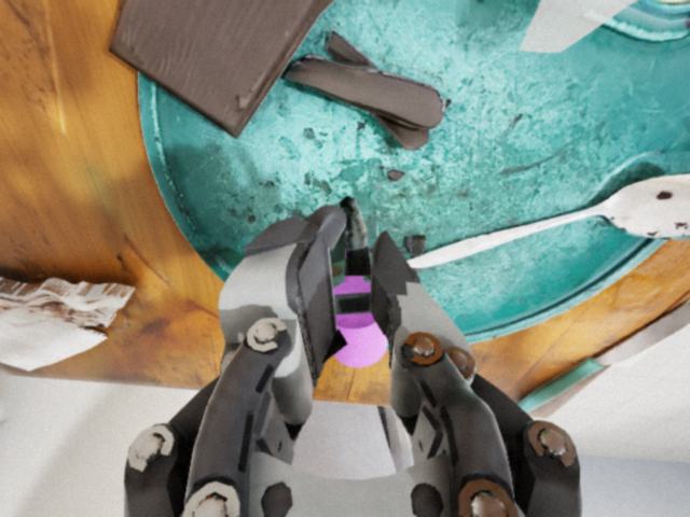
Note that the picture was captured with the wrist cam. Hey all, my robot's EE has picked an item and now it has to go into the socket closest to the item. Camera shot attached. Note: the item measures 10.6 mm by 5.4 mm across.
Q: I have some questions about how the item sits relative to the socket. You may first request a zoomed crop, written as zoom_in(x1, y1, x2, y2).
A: zoom_in(220, 140, 450, 370)
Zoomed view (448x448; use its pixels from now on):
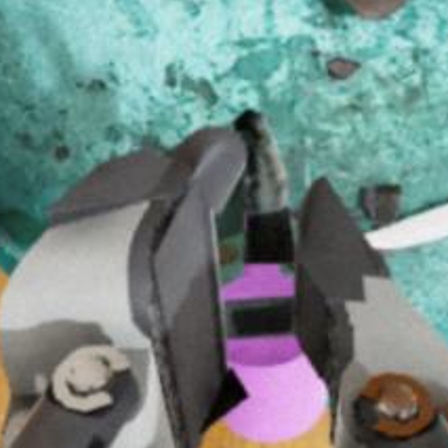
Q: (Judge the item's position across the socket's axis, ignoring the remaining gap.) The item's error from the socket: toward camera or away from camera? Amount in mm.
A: Toward camera, 7.9 mm.
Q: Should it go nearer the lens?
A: No
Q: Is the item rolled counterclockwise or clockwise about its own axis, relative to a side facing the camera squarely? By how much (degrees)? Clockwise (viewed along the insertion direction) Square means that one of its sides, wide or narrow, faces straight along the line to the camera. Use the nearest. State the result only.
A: Clockwise, 4 degrees
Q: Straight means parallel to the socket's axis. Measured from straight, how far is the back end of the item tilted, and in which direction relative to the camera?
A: 12°, toward the camera
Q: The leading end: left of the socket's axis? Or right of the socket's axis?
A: Right
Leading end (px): (269, 256)
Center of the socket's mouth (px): (263, 317)
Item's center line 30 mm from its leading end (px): (257, 156)
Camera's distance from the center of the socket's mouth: 16.1 cm
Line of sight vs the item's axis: 34 degrees
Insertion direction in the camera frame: [0.09, 0.75, 0.66]
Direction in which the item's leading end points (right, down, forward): [0.10, 0.59, 0.80]
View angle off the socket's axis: 41 degrees
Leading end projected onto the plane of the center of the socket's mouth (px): (276, 342)
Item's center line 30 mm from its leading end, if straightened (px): (258, 131)
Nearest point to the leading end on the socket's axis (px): (254, 231)
